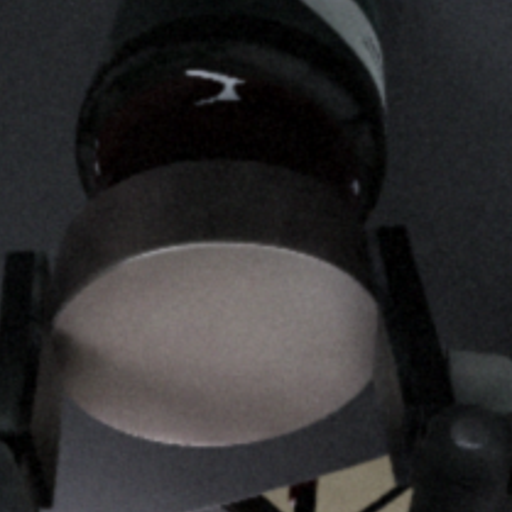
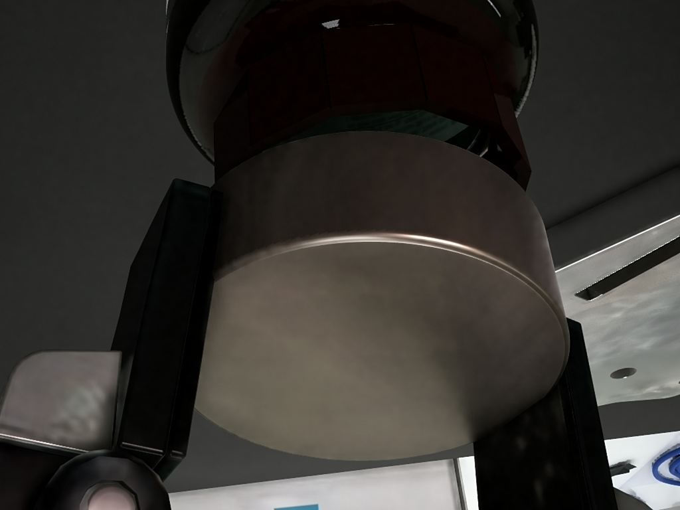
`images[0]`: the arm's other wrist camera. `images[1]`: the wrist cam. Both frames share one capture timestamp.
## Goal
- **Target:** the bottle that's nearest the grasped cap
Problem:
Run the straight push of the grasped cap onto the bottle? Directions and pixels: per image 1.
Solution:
No. Swing the grasped cap's back end 9° left and 3° toward the camera, pivoting on its leading end. Move the grasped cap 3.8 mm away from the camera. Then push it straight on.
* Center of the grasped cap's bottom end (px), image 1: (213, 275)
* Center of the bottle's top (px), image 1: (213, 256)
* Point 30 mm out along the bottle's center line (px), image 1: (192, 382)
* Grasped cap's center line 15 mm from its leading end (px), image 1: (217, 343)
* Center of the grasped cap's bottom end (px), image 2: (363, 268)
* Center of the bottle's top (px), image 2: (374, 210)
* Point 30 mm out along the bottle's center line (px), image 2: (401, 390)
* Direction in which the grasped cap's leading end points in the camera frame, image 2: [0.00, -0.76, 0.65]
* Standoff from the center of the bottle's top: 8.7 mm
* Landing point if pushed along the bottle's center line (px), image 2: (356, 221)
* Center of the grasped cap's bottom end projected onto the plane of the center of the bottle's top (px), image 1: (218, 241)
